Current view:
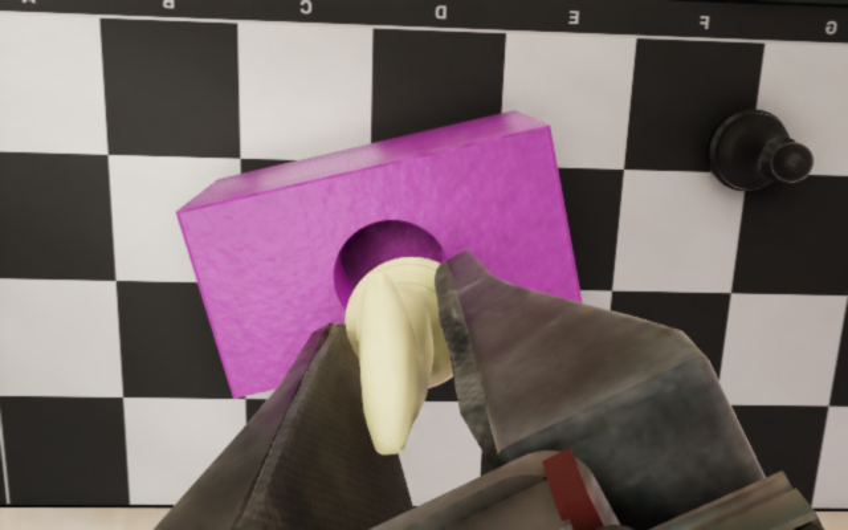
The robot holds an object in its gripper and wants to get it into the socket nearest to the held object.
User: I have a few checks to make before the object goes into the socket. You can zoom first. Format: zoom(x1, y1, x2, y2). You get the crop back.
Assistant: zoom(240, 100, 640, 500)
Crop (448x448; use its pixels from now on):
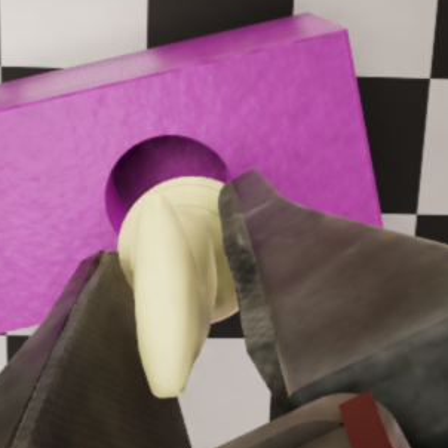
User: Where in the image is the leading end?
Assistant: (193, 249)
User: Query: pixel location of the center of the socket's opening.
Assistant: (170, 199)
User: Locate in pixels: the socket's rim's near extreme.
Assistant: (165, 135)
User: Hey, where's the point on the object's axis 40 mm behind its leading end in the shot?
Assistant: (159, 307)
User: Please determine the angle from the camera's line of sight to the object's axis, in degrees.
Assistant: 12.4°
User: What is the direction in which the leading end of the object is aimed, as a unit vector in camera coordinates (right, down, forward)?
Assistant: [0.10, -0.12, 0.99]
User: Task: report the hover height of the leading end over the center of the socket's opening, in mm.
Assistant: 29.9 mm
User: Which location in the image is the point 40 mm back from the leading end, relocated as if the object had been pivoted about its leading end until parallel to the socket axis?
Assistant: (204, 349)
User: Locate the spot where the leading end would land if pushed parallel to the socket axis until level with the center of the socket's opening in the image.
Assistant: (188, 201)
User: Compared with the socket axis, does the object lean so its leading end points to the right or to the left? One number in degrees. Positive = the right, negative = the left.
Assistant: 7.7
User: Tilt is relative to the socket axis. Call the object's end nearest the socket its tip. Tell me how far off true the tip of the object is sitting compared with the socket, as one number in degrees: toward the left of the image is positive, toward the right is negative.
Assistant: -7.7°
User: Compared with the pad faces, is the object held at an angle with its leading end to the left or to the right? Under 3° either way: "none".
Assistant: none
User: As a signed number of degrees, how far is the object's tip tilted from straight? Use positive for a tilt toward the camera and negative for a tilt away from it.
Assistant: -8.5°
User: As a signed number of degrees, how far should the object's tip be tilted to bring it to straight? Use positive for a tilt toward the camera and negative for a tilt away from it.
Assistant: +8.5°
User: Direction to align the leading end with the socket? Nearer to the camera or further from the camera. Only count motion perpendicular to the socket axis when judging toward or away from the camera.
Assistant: Nearer
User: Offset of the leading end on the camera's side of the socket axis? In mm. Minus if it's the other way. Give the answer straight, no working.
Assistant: -0.9
